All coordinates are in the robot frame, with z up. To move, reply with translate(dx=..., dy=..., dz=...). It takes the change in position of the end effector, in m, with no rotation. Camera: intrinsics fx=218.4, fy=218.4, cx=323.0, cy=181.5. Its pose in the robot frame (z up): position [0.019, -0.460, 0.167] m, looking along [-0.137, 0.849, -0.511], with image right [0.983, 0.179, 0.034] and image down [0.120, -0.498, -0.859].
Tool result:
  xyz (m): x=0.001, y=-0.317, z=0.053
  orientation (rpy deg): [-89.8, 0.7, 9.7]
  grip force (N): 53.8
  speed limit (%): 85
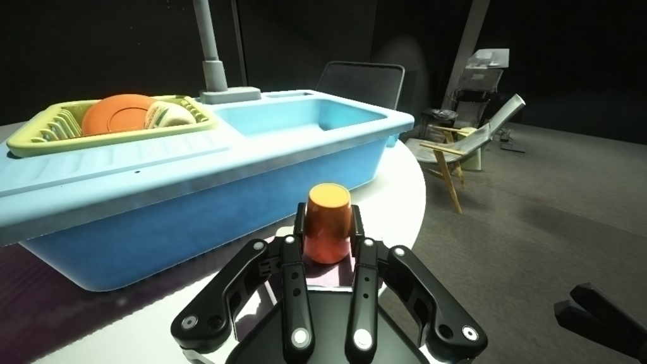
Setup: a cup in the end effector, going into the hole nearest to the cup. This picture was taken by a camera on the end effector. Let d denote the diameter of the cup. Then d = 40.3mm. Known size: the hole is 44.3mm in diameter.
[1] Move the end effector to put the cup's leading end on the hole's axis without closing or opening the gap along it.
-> translate(dx=-0.004, dy=0.000, dz=0.000)
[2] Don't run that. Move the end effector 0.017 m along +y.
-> translate(dx=0.000, dy=0.017, dz=0.000)
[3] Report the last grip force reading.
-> 53.8 N
